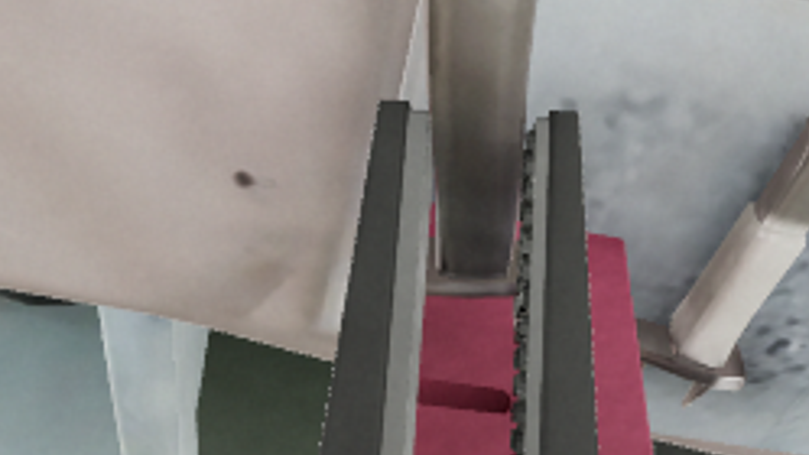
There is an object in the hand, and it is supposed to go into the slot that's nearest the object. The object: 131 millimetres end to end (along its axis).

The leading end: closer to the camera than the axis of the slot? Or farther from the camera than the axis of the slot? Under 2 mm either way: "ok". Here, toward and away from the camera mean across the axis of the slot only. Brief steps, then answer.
Leading end at x=466, y=329, slot at x=451, y=395
Gap along the axis ≈ 14.9 mm
Pushed straight in, it lands at x=453, y=363
Its miss has a component of 30.1 px farther from the camera
Scale that way ≈ 3.44 px/mm
Offset = 30.1 / 3.44 = 8.8 mm
Answer: farther
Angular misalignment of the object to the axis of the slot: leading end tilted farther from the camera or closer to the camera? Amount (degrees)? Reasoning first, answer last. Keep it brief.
Leading end at x=466, y=329
50 mm back along its center line: x=469, y=213
If it were straight, that would be at x=522, y=182
The difference has a component of 40.9 px closer to the camera
At about 3.5 px/mm, that's 40.9 / 3.5 = 11.7 mm
Its tail end leans asin(11.7 / 50) = 14° that way, so its leading end points farther from the camera
Answer: farther, 14°
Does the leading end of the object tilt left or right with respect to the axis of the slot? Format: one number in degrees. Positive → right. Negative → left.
8
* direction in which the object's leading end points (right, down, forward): [-0.07, 0.58, 0.81]
